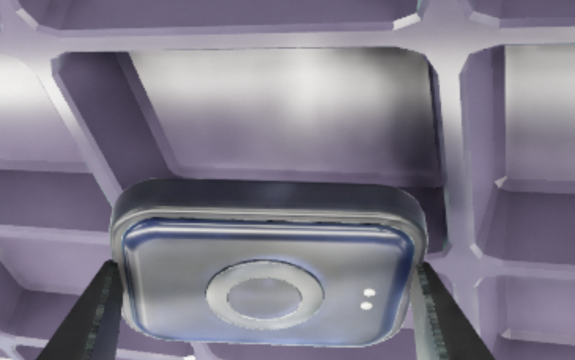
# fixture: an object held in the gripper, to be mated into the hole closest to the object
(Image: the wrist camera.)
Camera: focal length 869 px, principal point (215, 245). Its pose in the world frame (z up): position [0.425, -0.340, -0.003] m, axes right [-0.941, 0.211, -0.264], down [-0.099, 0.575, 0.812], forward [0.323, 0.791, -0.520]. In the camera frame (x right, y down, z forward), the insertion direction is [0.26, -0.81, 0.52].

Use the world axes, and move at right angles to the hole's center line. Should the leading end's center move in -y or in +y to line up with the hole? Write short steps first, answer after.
Move right ≈ -5.6 mm, along [-0.94, 0.34, 0.00]
Move away from the camera ≈ 0.4 mm, along [0.34, 0.94, 0.00]
y: -5.6 × 0.34 + 0.4 × 0.94 = -1.5 mm
Answer: -y
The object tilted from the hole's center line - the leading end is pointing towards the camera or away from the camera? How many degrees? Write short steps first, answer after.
Leading end at (265, 249)
10 mm back along its center line: (264, 296)
If it were straight, that would be at (251, 297)
The difference has a component of 3.6 px towards the camera
At about 2.85 px/mm, that's 3.6 / 2.85 = 1.3 mm
Its tail end leans asin(1.3 / 10) = 7° that way, so its leading end points away from the camera
Answer: away, 7°
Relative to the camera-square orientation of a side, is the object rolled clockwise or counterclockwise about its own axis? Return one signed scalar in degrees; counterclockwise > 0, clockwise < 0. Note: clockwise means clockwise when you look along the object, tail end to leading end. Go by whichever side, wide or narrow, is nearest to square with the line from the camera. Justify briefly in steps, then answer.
Across its leading end, its midline runs from (120, 244) to (411, 254)
Square to the camera, that would run from (120, 248) to (411, 251)
So it's rolled about 2° clockwise
Answer: -2
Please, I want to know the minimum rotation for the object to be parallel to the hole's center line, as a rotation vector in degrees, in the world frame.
[-3, 14, 0]
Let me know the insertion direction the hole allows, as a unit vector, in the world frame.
[0.00, 0.00, -1.00]
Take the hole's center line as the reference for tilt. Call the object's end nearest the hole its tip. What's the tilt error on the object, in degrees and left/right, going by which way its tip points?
12° left
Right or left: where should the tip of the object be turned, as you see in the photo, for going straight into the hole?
right
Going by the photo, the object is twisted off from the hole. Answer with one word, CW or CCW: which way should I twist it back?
CCW
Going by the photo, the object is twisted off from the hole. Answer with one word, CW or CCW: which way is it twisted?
CW
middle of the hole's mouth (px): (258, 163)
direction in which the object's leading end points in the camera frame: [0.04, -0.78, 0.62]
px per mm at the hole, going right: 5.3
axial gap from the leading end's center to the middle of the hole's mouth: 18.2 mm
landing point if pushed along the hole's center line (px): (287, 170)
